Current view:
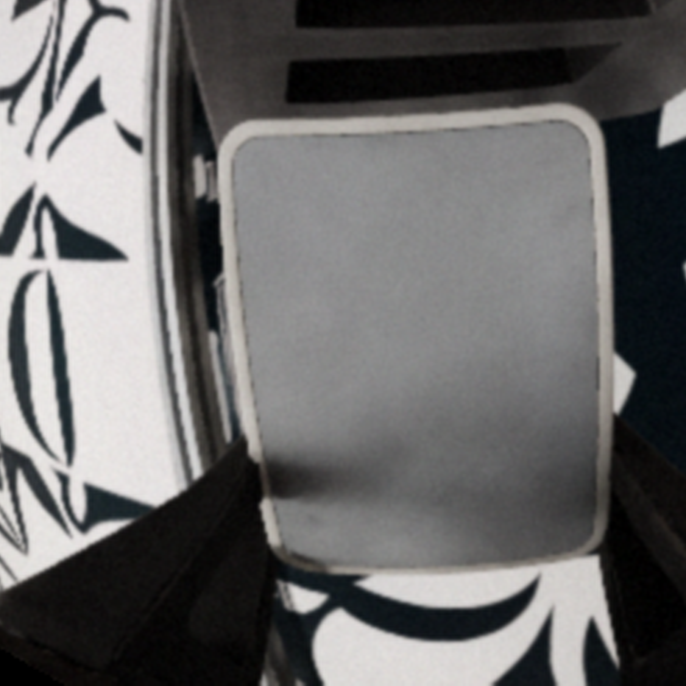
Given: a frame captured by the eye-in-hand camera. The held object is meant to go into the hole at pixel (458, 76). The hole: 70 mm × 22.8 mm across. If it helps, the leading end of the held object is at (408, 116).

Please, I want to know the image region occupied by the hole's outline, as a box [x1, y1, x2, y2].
[284, 42, 623, 105]

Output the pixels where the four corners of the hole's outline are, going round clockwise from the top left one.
(289, 60), (623, 42), (573, 83), (284, 105)

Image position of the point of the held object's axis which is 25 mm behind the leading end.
(416, 244)

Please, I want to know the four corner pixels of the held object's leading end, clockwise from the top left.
(233, 119), (582, 100), (556, 105), (267, 121)

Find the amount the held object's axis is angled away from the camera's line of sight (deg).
88

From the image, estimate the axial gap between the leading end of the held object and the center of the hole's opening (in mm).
8

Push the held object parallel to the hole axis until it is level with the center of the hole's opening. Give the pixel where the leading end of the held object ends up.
(402, 76)

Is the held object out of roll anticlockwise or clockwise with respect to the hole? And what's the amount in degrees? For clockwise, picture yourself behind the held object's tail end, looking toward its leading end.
18° anticlockwise

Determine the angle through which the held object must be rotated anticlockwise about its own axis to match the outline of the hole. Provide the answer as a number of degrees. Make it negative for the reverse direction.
-18

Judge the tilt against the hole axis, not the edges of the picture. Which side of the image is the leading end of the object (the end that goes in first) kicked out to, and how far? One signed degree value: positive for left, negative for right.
-7°

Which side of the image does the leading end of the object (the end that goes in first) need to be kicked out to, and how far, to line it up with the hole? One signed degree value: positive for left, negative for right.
7°

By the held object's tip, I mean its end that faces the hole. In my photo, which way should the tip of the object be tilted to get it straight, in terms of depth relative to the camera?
Away from the camera

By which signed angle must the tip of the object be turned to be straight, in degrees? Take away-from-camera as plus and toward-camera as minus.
+15°

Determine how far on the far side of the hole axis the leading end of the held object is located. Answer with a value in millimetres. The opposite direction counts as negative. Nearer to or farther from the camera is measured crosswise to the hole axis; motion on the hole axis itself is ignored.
-6

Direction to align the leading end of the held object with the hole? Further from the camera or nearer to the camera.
further

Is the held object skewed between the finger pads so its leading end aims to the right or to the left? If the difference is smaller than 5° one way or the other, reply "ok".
ok

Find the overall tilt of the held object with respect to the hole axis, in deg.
17
